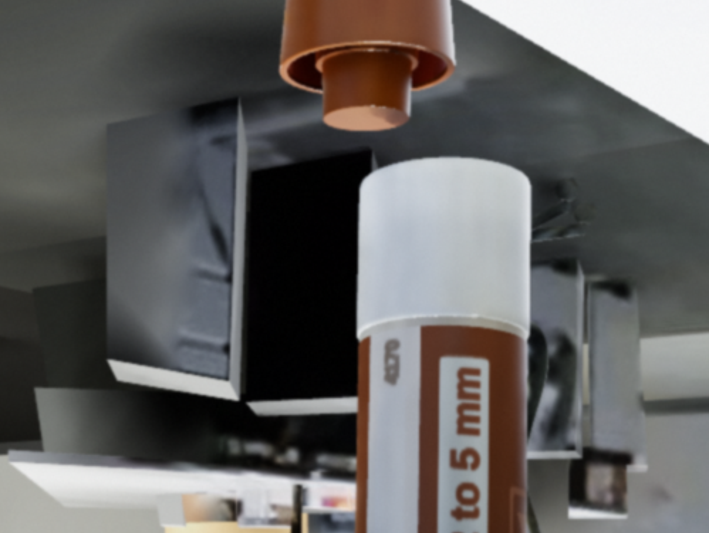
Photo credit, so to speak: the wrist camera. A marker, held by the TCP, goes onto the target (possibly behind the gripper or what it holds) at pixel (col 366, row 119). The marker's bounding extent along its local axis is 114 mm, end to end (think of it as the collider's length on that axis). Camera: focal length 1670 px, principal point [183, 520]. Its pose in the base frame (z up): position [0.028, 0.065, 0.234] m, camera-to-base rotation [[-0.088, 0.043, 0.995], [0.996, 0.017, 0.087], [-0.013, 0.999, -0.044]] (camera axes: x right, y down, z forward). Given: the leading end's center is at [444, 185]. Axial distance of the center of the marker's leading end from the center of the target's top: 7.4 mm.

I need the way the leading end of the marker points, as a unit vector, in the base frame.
[0.09, 0.03, -1.00]
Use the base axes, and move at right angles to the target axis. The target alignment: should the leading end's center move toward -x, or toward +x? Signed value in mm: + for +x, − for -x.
1.9
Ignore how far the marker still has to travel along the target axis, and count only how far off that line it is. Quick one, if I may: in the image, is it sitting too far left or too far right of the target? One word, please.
right
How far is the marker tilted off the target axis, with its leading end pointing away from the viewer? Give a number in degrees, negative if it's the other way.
5.5
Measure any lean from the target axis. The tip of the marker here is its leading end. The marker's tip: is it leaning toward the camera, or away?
away
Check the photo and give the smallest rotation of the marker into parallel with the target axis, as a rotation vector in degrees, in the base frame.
[-2, 5, 0]
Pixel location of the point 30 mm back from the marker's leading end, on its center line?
[440, 464]
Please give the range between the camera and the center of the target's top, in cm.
18.4 cm
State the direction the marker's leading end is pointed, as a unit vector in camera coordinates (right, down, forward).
[0.03, -0.99, 0.14]
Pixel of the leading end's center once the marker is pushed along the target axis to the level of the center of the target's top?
[444, 116]
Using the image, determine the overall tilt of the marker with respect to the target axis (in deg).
5.5°
